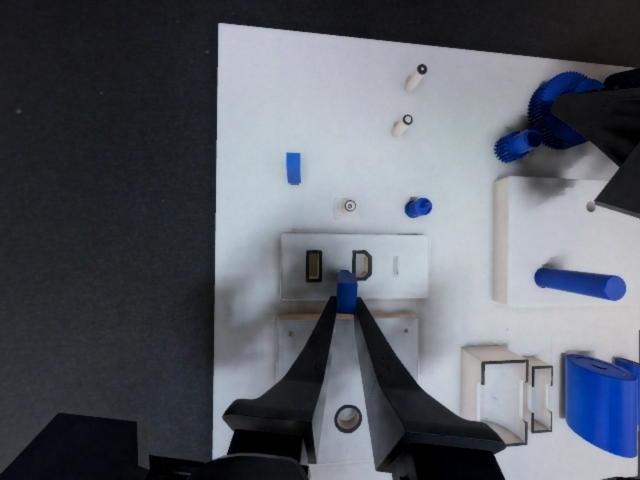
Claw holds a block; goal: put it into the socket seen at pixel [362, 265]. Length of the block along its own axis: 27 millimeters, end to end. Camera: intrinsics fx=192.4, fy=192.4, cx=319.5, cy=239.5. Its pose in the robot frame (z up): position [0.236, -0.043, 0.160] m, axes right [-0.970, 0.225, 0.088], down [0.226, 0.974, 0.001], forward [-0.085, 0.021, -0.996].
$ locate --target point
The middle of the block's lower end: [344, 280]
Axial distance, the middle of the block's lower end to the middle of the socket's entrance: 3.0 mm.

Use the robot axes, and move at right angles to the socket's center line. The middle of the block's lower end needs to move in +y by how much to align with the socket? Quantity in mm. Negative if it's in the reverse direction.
-7
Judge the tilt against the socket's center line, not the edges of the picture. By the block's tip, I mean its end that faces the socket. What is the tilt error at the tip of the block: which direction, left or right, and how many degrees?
Right, 9.4°
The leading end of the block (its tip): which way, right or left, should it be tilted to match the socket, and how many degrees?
Left, 9.4°
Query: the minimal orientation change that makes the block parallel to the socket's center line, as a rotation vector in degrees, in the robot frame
[11, -12, 0]
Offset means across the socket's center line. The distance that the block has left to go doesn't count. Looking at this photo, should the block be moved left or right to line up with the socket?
It should be moved right.
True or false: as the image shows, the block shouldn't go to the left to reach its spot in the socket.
True
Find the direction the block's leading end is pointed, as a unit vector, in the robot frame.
[-0.21, -0.18, -0.96]
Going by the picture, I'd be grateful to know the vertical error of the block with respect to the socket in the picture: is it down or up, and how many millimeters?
Down, 10 mm
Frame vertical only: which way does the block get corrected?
Toward the top
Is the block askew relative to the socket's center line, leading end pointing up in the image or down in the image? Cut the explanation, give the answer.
up
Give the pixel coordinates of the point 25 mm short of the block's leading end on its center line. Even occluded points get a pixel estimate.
[346, 297]
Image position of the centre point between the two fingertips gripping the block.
[343, 301]
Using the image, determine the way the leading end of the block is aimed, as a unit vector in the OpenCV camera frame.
[0.08, -0.23, 0.97]
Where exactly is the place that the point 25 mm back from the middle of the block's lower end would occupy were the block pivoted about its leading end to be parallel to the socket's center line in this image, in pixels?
[353, 288]
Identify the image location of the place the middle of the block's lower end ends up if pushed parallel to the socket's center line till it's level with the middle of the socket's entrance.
[343, 279]
